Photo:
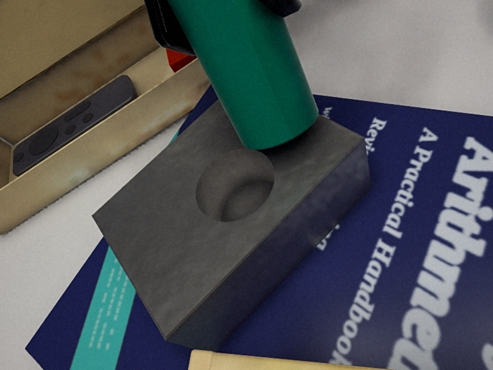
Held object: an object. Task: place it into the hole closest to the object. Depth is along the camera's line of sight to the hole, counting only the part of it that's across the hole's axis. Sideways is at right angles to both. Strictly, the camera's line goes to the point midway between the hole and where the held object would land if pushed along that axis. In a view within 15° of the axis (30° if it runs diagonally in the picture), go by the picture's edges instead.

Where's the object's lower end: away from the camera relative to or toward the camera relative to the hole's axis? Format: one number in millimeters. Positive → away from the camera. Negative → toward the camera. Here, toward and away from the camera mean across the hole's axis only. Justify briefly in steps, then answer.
Bottom at x=279, y=127, hole at x=233, y=182
Gap along the axis ≈ 7.0 mm
Pushed straight in, it lands at x=285, y=139
Its miss has a component of 12.0 px away from the camera
Scale that way ≈ 2.0 px/mm
Offset = 12.0 / 2.0 = 6.0 mm
So: +6.0

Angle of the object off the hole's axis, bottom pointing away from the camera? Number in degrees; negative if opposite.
-24

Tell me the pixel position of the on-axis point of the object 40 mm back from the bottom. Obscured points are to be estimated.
x=230, y=17

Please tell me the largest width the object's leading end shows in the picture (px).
83 px

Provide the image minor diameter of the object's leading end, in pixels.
31 px

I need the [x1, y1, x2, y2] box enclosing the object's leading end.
[243, 106, 319, 151]

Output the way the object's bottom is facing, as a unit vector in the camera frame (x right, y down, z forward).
[0.43, 0.77, 0.47]

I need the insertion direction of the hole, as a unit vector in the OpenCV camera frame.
[0.36, 0.51, 0.78]

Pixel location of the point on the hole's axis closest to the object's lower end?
x=226, y=172

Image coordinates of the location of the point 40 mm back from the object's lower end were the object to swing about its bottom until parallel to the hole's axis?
x=238, y=33
